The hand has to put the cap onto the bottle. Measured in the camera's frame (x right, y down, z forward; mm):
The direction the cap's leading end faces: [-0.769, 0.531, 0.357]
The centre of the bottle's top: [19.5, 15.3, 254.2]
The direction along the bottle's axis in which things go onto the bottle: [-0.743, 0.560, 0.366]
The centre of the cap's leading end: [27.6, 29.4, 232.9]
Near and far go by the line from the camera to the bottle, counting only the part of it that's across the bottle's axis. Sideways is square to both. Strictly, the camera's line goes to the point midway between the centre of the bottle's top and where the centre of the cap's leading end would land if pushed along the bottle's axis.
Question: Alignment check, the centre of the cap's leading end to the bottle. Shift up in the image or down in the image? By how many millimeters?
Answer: Up, 18.8 mm
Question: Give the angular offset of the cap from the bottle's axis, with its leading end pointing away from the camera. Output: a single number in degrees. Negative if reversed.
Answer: -0.8
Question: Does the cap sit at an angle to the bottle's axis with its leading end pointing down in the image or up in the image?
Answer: Up
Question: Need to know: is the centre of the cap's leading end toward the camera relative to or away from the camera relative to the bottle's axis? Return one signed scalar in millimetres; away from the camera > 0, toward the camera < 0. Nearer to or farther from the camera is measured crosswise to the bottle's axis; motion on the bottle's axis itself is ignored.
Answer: -18.1
